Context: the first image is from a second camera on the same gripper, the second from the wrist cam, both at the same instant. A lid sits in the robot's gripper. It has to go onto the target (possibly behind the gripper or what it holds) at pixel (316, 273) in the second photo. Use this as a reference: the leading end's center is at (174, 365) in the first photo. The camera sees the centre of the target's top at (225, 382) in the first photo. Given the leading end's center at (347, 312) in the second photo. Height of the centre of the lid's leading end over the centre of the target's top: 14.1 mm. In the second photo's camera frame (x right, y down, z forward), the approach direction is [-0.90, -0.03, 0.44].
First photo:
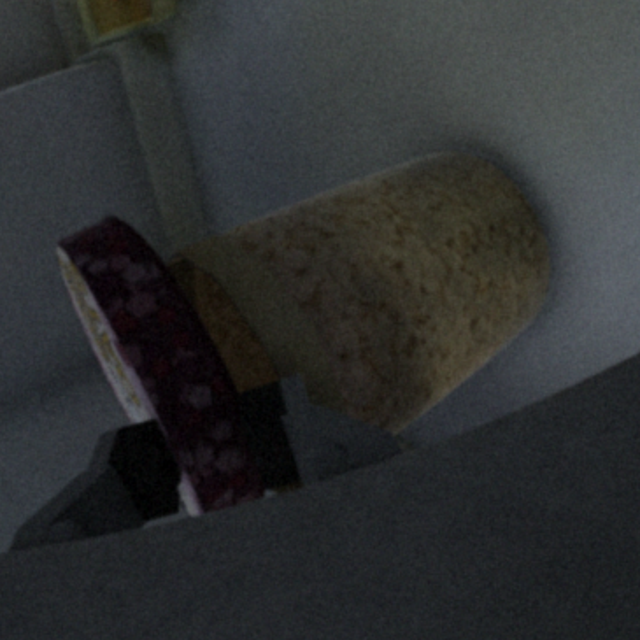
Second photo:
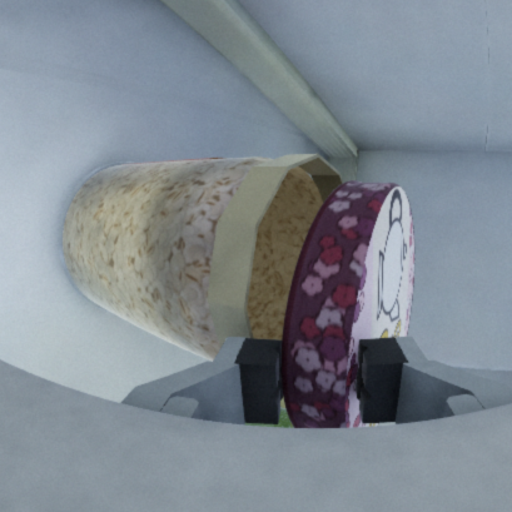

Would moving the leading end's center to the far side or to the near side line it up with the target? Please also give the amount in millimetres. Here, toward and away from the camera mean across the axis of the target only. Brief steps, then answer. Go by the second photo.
The second photo: leading end at (347, 312), target at (316, 273)
The first photo: leading end at (174, 365), target at (225, 382)
Let g be the gap along the axis, d the offset away from the second photo's camera, and s the offset downward in the second photo
s ≈ 13.5 mm
In the second photo it looks 14.5 mm out along the axis: 0.91 g + 0.41 d - 0.02 s = 14.5
In the first photo it looks -12.6 mm across the axis (down is positive): -0.73 d - 0.68 s = -12.6
Solving: g = 14.1 mm, d = 4.7 mm
Answer: near side, 4.7 mm
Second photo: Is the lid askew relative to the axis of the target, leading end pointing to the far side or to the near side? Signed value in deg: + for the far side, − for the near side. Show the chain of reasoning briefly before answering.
If it were straight, the lid would be seen about 72° from end-on
It's seen about 72° from end-on
Its tail end leans 72 - 72 = 0°
Answer: 0
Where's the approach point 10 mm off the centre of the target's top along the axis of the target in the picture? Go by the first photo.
(200, 396)
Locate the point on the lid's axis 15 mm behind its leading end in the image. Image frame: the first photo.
(133, 387)
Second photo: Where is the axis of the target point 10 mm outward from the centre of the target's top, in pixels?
(339, 276)
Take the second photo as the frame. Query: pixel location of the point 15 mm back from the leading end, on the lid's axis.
(384, 317)
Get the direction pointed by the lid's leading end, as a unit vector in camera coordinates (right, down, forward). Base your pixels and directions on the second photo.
[-0.89, -0.02, 0.45]
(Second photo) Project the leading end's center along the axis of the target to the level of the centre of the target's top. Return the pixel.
(315, 306)
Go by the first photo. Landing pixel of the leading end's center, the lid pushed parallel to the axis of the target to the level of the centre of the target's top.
(212, 346)
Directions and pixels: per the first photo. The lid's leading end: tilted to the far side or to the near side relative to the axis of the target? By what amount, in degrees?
0°
